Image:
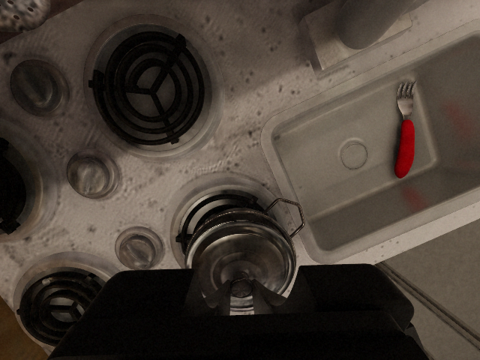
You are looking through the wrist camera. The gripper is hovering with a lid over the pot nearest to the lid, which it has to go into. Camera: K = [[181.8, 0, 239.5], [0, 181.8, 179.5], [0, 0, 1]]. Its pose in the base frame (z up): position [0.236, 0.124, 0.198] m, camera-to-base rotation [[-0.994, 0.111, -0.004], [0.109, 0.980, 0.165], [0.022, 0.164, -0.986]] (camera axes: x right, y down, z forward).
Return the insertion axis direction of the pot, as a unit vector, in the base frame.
[0.00, 0.00, -1.00]

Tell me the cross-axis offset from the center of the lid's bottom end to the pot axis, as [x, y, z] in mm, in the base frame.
[-0.4, 0.8, 0.0]

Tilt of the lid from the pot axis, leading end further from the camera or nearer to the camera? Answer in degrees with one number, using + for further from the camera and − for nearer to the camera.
-5

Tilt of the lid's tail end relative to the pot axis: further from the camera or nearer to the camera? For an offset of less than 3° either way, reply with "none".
further

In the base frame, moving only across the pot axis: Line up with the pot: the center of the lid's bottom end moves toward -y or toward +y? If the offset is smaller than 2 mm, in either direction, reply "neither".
neither

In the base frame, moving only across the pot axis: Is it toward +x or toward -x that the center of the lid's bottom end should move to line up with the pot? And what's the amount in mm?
0.4 mm -x
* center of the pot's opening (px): (240, 263)
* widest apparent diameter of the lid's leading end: 107 px
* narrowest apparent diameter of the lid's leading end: 91 px
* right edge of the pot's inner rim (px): (294, 261)
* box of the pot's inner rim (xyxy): [186, 212, 294, 310]
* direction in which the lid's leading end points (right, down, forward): [-0.02, -0.25, 0.97]
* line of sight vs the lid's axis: 41°
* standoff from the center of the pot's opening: 7.4 mm
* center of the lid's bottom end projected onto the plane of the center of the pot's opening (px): (240, 263)
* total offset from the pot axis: 0.9 mm
